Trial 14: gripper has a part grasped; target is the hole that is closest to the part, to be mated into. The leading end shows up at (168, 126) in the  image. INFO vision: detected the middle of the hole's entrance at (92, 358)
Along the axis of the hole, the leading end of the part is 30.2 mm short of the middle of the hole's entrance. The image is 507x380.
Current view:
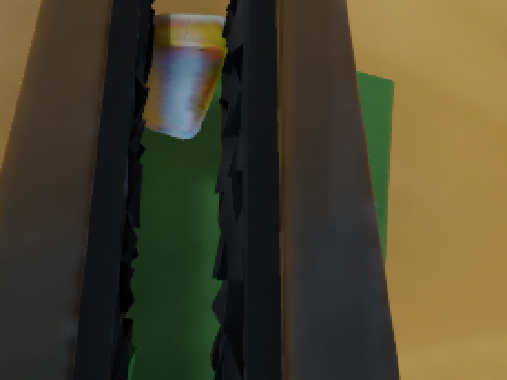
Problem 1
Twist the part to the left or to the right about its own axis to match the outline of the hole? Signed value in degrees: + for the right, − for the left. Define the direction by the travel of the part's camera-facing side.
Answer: 1
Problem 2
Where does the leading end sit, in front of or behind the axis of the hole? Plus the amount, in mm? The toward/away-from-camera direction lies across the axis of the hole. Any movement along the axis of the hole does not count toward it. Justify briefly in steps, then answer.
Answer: Leading end at (168, 126), hole at (92, 358)
Gap along the axis ≈ 30.2 mm
Pushed straight in, it lands at (108, 285)
Its miss has a component of 73.5 px away from the viewer
Scale that way ≈ 8.96 px/mm
Offset = 73.5 / 8.96 = 8.2 mm
Answer: 8.2 mm behind
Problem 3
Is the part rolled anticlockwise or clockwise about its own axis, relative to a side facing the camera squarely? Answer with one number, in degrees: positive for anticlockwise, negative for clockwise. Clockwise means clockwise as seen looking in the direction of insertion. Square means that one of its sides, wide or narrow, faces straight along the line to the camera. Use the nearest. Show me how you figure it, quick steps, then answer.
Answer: Across its leading end, its midline runs from (140, 120) to (197, 132)
Square to the camera, that would run from (140, 118) to (196, 134)
So it's rolled about 3° anticlockwise
Answer: 3
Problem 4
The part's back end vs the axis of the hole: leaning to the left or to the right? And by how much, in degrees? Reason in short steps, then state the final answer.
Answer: Leading end at (168, 126)
10 mm back along its center line: (185, 61)
If it were straight, that would be at (192, 62)
The difference has a component of 7.5 px to the left
At about 11.71 px/mm, that's 7.5 / 11.71 = 0.6 mm
Its back end leans asin(0.6 / 10) = 3° that way, so its leading end points to the right
Answer: 3° left
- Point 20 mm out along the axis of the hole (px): (130, 261)
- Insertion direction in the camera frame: [-0.18, 0.67, 0.72]
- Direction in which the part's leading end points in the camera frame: [-0.12, 0.68, 0.72]
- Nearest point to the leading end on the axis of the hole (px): (152, 204)
